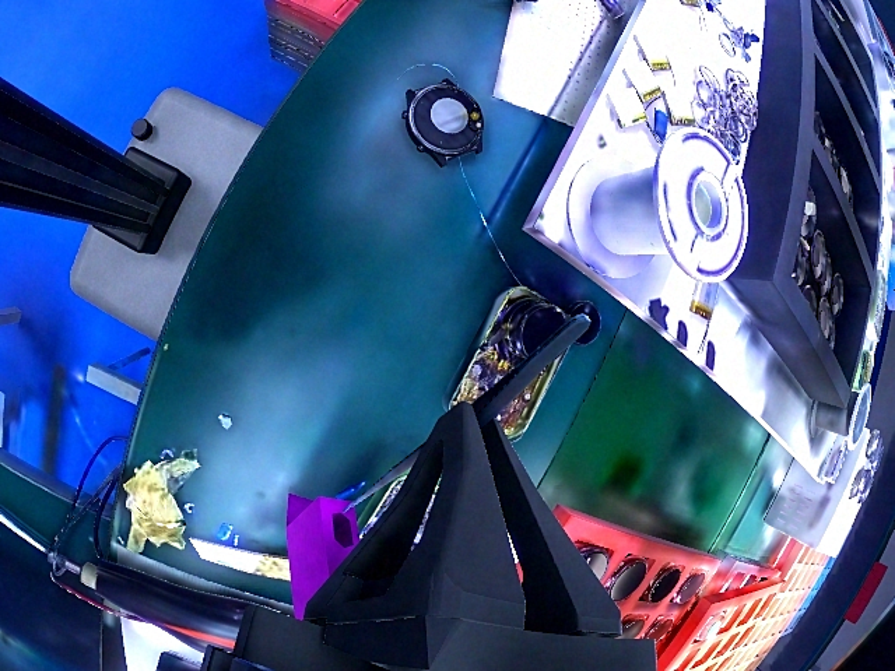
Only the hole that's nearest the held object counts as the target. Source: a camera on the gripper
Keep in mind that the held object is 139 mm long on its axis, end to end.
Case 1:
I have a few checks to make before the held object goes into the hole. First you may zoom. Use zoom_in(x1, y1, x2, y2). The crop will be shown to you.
zoom_in(300, 420, 440, 560)
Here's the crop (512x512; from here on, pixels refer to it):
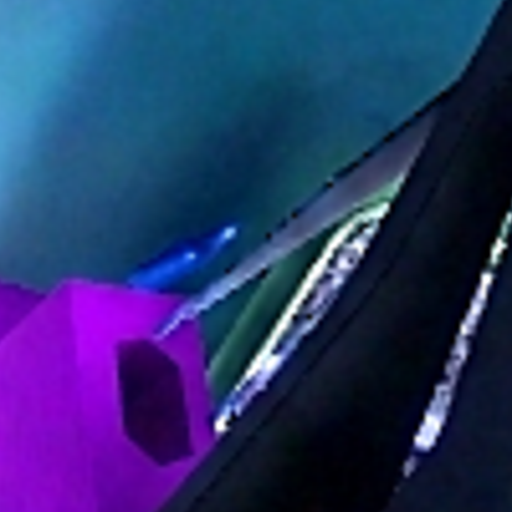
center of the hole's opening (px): [153, 401]
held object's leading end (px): [182, 378]
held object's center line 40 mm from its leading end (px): [346, 247]
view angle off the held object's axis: 35°
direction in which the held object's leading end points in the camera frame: [-0.60, 0.66, 0.45]
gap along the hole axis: 5.6 mm
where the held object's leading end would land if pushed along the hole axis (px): [161, 394]

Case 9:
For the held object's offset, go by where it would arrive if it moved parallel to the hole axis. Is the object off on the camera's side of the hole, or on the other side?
the other side

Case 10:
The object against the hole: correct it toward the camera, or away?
toward the camera

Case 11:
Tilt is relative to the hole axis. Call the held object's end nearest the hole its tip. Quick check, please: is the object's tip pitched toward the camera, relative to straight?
No

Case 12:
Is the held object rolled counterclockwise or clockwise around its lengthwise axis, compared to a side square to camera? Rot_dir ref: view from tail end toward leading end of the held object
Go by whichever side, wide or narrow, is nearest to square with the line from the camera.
clockwise
